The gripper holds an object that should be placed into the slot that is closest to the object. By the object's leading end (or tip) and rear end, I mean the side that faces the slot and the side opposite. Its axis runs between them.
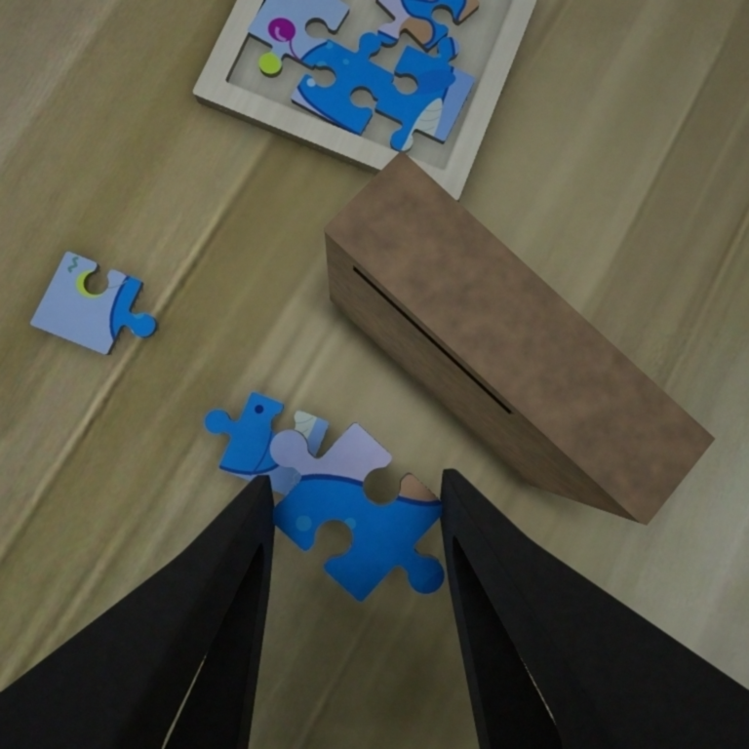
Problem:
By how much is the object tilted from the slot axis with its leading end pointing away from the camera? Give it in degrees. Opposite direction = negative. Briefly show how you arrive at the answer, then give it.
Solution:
If it were straight, the object would be seen about 89° from end-on
It's seen about 94° from end-on
Its rear end leans 94 - 89 = 5° farther from the camera, so its leading end points closer to the camera
So: -5

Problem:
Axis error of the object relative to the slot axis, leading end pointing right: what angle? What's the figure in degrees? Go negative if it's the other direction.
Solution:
1

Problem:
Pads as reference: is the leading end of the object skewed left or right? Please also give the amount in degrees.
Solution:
right, 44°

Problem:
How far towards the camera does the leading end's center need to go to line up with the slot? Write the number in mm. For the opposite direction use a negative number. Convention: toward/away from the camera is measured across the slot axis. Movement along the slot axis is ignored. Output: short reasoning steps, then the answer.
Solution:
Leading end at [401, 463], slot at [432, 340]
Gap along the axis ≈ 27.8 mm
Pushed straight in, it lands at [477, 378]
Its miss has a component of 0.9 px closer to the camera
Scale that way ≈ 1.04 px/mm
Offset = 0.9 / 1.04 = 0.9 mm
So: -0.9

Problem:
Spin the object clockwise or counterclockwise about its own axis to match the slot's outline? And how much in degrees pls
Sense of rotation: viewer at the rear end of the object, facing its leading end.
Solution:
counterclockwise, 2°

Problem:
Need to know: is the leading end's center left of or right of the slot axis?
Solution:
right

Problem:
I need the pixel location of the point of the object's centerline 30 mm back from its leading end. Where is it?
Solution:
[315, 557]

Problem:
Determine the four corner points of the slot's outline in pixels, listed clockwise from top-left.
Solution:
[353, 264], [514, 414], [509, 414], [352, 269]

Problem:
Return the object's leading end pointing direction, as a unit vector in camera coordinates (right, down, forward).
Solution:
[0.68, -0.73, 0.03]

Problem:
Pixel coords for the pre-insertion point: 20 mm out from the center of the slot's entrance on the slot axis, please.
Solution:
[378, 399]

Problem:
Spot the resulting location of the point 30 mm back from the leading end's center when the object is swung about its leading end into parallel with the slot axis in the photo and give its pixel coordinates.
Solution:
[314, 561]

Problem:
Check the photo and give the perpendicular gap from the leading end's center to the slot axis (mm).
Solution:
14.6 mm
